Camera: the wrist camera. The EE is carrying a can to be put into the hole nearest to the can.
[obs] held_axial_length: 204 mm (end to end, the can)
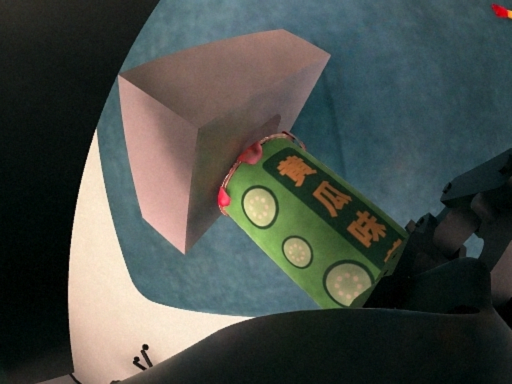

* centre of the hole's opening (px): (251,157)
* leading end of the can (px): (259,176)
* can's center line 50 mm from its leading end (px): (316,225)
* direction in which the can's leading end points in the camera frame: [-0.66, -0.61, 0.43]
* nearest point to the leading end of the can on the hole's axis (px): (266,168)
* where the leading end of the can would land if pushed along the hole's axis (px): (244,164)
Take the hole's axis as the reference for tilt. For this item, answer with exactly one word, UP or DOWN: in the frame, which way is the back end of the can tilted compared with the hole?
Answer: DOWN
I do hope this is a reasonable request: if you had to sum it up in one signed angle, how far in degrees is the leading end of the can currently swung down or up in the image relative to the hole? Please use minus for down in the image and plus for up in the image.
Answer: +3.8°
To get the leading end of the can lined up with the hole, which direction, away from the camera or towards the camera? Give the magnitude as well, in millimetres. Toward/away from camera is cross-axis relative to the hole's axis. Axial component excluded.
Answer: Unclear from this view: probably between 0.0 mm and 14.0 mm away. I'd look again from closer, or from another side.
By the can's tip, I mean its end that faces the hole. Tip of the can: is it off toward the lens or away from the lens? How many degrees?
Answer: Away from the lens, 20.3°
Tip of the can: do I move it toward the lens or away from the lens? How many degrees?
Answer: Toward the lens, 20.3°
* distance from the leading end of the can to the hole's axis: 7.6 mm
